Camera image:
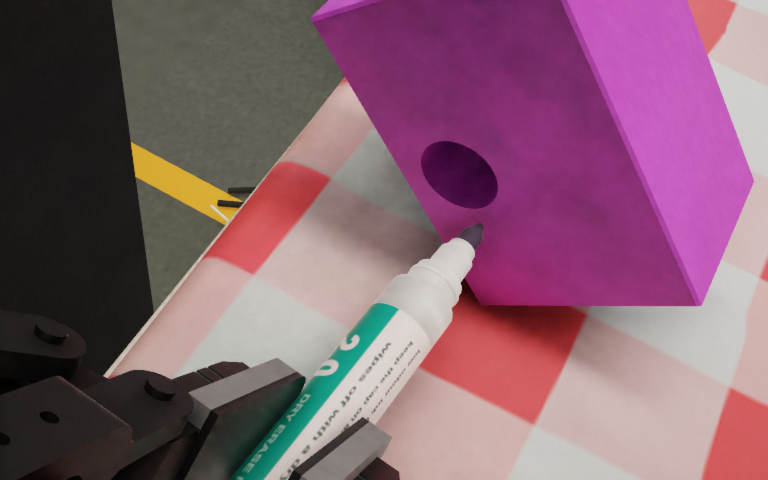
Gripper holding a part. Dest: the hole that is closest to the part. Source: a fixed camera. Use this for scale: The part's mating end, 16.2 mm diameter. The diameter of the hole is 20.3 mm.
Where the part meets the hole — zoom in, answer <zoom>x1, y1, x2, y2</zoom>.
<zoom>300, 40, 690, 430</zoom>
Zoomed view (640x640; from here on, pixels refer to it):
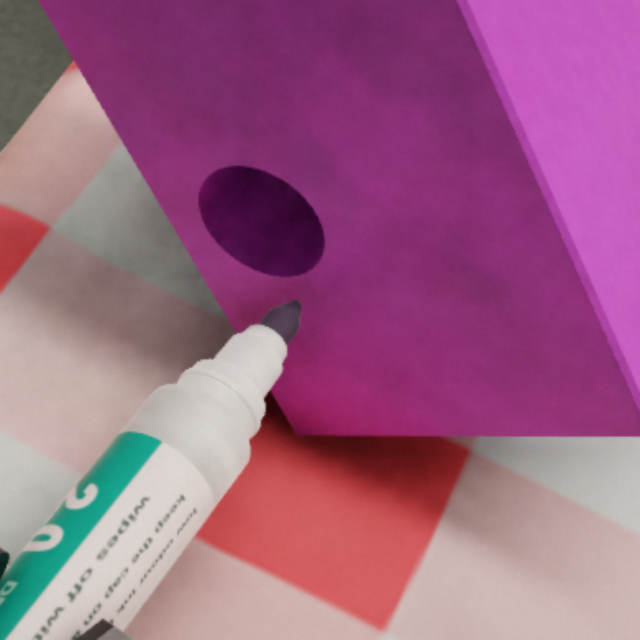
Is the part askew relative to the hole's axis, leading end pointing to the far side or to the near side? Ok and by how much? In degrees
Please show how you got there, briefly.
If it were straight, the part would be seen about 51° from end-on
It's seen about 54° from end-on
Its rear end leans 54 - 51 = 3° to the far side, so its leading end points to the near side
Answer: near side, 3°
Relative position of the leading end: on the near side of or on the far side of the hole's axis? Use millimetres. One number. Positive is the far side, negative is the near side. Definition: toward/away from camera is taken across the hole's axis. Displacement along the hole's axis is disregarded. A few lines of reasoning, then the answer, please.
Leading end at (297, 303), hole at (260, 222)
Gap along the axis ≈ 3.1 mm
Pushed straight in, it lands at (306, 289)
Its miss has a component of 28.9 px to the far side
Scale that way ≈ 4.44 px/mm
Offset = 28.9 / 4.44 = 6.5 mm
Answer: 6.5
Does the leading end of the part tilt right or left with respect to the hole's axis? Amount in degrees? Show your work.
Leading end at (297, 303)
50 mm back along its center line: (103, 551)
If it were straight, that would be at (127, 558)
The difference has a component of 22.9 px left
At about 7.84 px/mm, that's 22.9 / 7.84 = 2.9 mm
Its rear end leans asin(2.9 / 50) = 3° that way, so its leading end points right
Answer: right, 3°
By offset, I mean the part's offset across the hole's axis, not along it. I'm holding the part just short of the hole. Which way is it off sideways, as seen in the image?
Right.
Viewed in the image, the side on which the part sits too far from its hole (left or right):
Right
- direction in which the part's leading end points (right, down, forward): [0.56, -0.65, 0.52]
